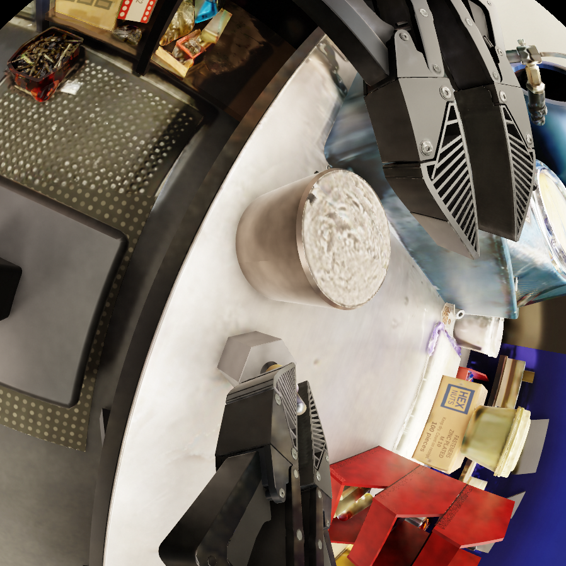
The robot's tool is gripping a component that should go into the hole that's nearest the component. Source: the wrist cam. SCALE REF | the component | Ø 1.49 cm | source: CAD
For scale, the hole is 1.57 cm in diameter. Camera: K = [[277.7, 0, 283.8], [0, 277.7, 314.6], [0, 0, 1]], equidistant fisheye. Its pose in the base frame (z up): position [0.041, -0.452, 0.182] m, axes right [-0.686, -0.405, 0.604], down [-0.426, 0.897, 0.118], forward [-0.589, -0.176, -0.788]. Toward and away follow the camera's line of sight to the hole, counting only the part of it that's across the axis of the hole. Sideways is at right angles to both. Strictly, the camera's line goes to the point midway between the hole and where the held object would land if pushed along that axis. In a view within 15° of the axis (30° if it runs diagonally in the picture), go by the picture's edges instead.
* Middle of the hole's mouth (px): (269, 372)
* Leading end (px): (275, 374)
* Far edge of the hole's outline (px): (277, 376)
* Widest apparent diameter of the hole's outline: 23 px
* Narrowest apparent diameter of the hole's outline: 18 px
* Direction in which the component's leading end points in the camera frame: [-0.34, -0.27, 0.90]
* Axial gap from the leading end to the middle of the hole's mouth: 6.2 mm
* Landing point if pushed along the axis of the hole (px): (270, 371)

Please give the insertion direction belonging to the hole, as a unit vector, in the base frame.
[0.00, 0.00, -1.00]

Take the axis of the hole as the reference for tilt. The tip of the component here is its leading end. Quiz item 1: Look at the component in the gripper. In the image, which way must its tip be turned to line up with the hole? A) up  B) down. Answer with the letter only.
B

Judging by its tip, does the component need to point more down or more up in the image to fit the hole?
down

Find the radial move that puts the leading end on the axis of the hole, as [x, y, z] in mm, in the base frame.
[0.2, 0.5, 0.0]

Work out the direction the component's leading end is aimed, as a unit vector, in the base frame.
[-0.18, -0.27, -0.95]

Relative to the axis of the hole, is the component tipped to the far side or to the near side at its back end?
Near side

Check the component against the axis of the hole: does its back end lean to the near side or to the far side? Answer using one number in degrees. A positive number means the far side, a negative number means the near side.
-10

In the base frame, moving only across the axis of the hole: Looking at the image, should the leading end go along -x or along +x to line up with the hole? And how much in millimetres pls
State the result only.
+x, 0.2 mm
